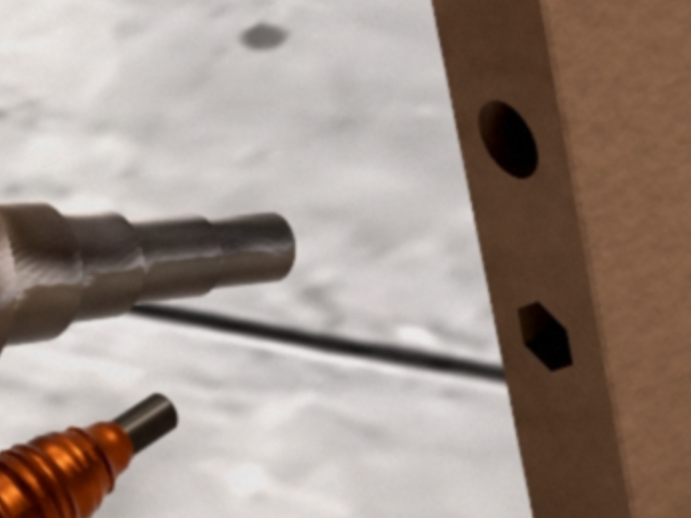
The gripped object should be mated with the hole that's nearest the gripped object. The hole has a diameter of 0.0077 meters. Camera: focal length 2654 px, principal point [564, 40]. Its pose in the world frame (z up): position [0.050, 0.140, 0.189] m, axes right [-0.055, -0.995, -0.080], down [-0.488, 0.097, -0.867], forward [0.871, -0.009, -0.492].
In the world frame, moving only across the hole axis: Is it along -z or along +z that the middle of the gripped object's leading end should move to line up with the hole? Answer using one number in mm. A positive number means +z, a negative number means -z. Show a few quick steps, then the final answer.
Move down in the image ≈ 1.8 mm, along [-0.47, -0.41, -0.78]
Move farther from the camera ≈ 1.8 mm, along [0.59, 0.52, -0.62]
z: 1.8 × -0.78 + 1.8 × -0.62 = -2.5 mm
Answer: -2.5

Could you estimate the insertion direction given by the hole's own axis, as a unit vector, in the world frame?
[0.66, -0.75, 0.00]

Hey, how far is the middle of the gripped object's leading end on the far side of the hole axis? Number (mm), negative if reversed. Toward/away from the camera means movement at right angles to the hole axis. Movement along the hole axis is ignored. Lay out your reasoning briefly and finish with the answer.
Leading end at [277, 246], hole at [508, 139]
Gap along the axis ≈ 26.1 mm
Pushed straight in, it lands at [507, 115]
Its miss has a component of 11.2 px closer to the camera
Scale that way ≈ 6.27 px/mm
Offset = 11.2 / 6.27 = 1.8 mm
Answer: -1.8

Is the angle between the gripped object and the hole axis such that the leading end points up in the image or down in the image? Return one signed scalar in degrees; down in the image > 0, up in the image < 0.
17

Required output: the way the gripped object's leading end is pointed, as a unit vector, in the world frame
[0.63, -0.65, -0.41]

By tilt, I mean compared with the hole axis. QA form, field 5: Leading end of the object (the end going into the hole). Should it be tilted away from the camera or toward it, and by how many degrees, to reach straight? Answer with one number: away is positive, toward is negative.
-18°

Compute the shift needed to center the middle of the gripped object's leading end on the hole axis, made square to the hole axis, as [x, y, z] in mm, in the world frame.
[0.2, 0.2, -2.6]

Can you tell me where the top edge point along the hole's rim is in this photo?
[486, 101]

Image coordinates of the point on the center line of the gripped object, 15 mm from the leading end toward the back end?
[136, 261]

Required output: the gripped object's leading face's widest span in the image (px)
70

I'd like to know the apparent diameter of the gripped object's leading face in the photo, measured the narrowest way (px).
48

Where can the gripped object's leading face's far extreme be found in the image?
[254, 256]

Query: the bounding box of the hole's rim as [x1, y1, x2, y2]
[478, 100, 538, 178]

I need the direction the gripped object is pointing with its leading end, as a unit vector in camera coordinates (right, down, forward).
[0.65, -0.02, 0.76]

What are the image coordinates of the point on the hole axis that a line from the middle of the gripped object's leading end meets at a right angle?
[279, 271]
